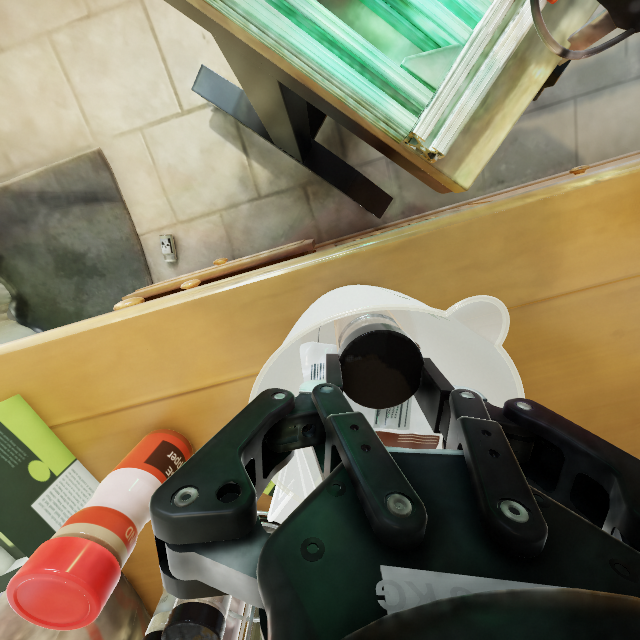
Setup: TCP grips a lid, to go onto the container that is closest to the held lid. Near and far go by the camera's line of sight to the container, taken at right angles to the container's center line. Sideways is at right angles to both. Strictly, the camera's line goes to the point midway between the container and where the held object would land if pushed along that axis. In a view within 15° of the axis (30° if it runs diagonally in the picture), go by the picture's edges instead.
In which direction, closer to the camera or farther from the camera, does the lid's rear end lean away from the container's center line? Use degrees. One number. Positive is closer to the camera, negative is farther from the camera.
1
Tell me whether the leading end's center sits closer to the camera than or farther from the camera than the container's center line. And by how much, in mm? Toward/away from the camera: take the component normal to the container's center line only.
Farther, 0.5 mm
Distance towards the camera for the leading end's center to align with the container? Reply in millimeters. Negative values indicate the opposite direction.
0.5
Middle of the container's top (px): [372, 348]
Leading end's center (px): [377, 361]
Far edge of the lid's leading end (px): [390, 395]
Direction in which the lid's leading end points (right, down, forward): [0.02, -0.28, 0.96]
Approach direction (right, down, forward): [0.01, -0.30, 0.95]
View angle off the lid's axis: 26°
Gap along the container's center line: 16.7 mm
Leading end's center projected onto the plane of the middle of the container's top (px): [372, 349]
